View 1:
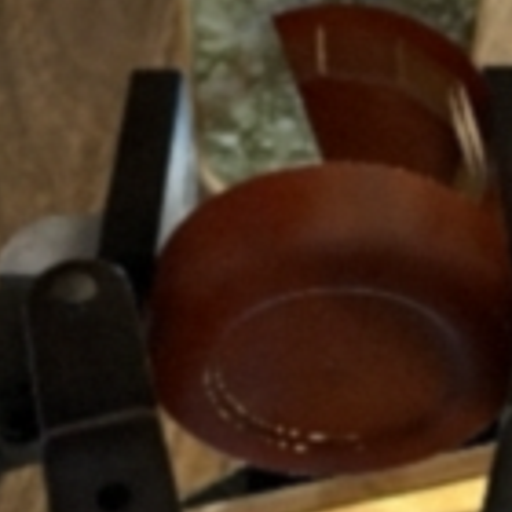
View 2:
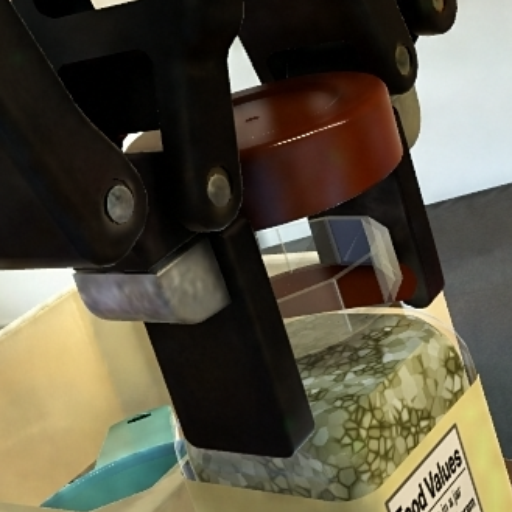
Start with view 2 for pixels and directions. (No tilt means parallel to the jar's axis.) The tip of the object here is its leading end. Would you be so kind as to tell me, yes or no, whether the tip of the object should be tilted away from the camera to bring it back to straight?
No
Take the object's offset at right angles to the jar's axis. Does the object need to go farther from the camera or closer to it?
Farther from the camera, by 3.0 mm.
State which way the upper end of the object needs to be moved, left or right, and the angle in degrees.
Left, 2 degrees
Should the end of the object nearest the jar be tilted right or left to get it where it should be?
right
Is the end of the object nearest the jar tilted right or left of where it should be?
left
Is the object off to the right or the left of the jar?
It's off to the right.
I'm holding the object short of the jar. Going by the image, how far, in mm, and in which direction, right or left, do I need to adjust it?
3.2 mm, left
